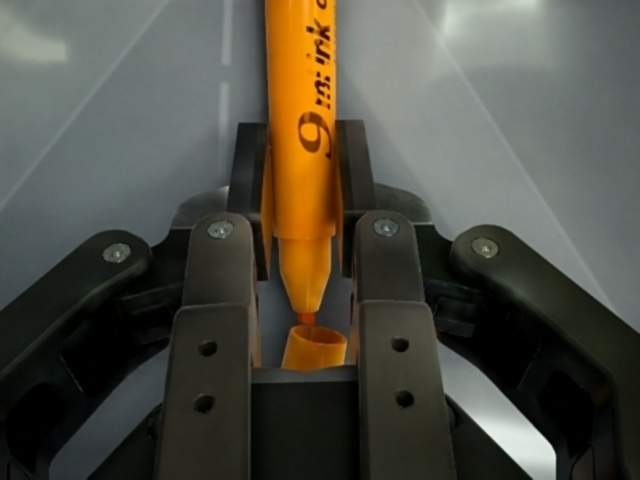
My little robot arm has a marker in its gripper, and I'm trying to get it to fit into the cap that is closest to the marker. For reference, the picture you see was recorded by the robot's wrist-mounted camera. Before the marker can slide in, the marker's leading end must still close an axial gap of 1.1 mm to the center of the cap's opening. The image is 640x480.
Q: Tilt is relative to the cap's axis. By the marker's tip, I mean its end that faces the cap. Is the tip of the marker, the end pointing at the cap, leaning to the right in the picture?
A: Yes
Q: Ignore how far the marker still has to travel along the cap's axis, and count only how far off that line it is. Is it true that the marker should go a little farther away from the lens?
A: No
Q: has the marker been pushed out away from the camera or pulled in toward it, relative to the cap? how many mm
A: pushed out away from the camera, 2 mm
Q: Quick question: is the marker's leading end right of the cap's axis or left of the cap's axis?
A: Left
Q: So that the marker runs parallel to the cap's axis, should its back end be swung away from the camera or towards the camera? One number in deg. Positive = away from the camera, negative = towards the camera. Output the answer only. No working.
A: 1.4
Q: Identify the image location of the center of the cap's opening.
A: [318, 334]
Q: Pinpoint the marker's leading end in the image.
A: [307, 326]
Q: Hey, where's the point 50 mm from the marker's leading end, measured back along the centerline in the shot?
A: [304, 145]
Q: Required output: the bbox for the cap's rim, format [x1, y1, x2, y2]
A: [294, 326, 342, 344]
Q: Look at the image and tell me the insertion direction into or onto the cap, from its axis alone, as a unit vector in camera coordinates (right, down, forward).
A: [-0.18, 0.97, 0.13]
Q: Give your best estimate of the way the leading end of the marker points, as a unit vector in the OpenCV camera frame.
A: [0.01, 0.99, 0.15]
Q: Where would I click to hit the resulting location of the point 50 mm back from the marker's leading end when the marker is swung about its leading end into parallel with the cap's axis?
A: [341, 148]
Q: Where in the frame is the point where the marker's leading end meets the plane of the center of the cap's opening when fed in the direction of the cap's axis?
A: [307, 330]
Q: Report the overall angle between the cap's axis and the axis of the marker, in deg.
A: 11.3 degrees
